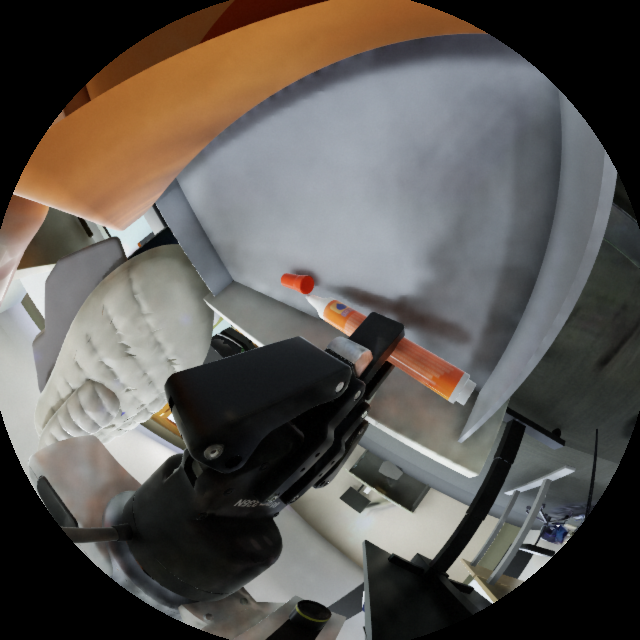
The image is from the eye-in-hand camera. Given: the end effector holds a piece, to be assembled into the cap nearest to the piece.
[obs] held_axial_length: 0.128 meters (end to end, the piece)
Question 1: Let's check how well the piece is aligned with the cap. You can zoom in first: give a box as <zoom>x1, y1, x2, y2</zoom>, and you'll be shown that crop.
<zoom>280, 240, 380, 340</zoom>
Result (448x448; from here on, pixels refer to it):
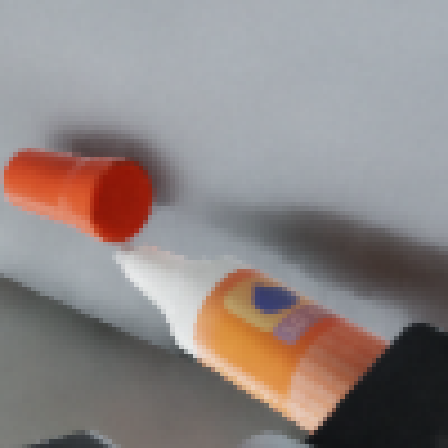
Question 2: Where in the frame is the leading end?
x=120, y=251
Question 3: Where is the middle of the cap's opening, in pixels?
x=121, y=201
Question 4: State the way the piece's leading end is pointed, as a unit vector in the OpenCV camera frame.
[-0.63, -0.42, 0.65]
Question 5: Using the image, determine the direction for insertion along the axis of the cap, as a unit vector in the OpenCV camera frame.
[-0.70, -0.28, 0.66]
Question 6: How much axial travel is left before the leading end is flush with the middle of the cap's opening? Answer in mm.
0.9 mm
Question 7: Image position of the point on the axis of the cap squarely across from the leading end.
x=125, y=202
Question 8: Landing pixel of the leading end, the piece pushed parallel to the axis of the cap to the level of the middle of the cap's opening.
x=116, y=250
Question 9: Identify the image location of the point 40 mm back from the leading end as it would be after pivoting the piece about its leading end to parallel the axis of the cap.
x=306, y=310
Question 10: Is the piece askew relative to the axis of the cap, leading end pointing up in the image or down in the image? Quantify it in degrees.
up, 9°
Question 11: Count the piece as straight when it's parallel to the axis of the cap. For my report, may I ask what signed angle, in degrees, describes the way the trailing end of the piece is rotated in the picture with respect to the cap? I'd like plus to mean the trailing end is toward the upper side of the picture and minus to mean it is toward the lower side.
-9°
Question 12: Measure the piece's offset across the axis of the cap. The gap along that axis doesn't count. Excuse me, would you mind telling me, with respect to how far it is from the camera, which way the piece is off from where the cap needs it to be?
Too far from the camera
